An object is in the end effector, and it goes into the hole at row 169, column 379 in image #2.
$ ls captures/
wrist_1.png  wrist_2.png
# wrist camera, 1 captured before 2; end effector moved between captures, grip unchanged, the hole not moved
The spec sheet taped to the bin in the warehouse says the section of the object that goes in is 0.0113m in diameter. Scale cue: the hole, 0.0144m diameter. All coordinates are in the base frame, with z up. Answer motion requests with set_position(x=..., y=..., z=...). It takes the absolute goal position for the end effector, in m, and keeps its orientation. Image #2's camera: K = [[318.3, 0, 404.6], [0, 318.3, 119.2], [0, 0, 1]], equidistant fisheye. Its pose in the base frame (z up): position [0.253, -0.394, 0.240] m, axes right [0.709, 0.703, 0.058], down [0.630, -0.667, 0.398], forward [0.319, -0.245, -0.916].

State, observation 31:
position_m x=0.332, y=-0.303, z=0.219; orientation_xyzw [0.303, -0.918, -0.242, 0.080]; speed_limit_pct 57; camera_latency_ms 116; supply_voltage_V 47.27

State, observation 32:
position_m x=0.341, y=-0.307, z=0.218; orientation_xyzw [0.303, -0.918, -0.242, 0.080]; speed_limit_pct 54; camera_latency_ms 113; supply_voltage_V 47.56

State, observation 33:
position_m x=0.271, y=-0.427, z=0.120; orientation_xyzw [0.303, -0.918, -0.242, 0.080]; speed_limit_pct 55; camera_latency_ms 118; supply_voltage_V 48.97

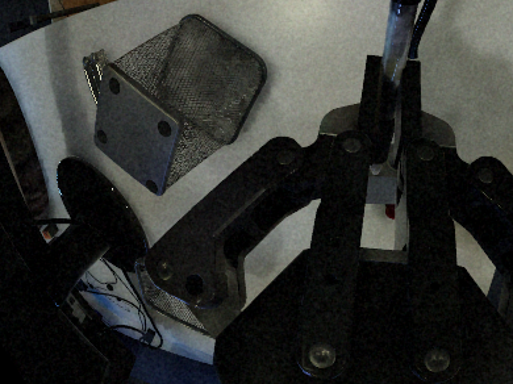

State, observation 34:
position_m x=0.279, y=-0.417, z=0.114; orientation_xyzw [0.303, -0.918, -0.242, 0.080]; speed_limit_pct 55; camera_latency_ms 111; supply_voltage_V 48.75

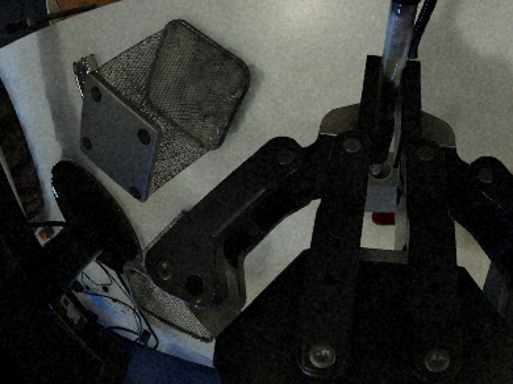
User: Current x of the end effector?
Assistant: 0.279
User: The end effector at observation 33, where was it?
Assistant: x=0.271, y=-0.427, z=0.120
